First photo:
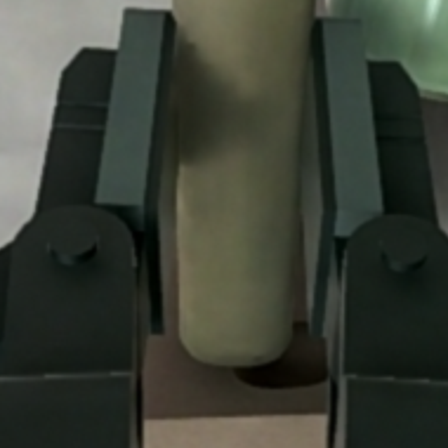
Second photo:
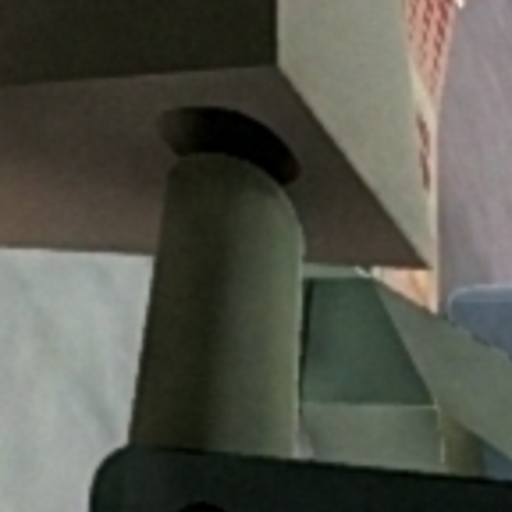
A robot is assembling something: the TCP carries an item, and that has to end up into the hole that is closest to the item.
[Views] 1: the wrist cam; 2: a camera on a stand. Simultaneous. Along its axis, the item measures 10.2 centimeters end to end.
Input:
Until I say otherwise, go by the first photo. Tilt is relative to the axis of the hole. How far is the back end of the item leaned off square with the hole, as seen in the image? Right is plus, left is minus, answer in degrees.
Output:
7°
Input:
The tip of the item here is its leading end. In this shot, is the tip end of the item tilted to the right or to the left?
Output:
It's tilted to the left.
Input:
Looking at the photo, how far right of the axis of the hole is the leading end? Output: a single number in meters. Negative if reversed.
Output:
-0.008
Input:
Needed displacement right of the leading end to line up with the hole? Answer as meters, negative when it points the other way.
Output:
0.008
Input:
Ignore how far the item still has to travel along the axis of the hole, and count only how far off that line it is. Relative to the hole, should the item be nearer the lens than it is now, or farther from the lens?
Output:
Nearer
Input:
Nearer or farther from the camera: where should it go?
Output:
nearer
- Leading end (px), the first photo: (235, 337)
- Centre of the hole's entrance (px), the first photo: (288, 354)
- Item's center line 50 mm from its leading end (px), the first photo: (242, 83)
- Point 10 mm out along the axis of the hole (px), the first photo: (283, 312)
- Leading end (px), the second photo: (234, 194)
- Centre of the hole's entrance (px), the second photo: (226, 147)
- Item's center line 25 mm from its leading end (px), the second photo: (216, 386)
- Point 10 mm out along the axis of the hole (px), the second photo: (225, 223)
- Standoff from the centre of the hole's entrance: 0.001 m
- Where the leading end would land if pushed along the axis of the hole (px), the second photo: (234, 184)
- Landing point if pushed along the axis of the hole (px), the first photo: (236, 343)
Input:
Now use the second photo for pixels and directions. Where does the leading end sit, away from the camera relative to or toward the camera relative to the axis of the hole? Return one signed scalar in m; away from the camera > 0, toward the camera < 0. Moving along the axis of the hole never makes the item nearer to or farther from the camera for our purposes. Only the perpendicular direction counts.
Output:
0.009
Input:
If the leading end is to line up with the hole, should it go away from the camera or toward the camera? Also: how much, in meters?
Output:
Toward, 0.009 m
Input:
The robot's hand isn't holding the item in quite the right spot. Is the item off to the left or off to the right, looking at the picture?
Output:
It's off to the right.
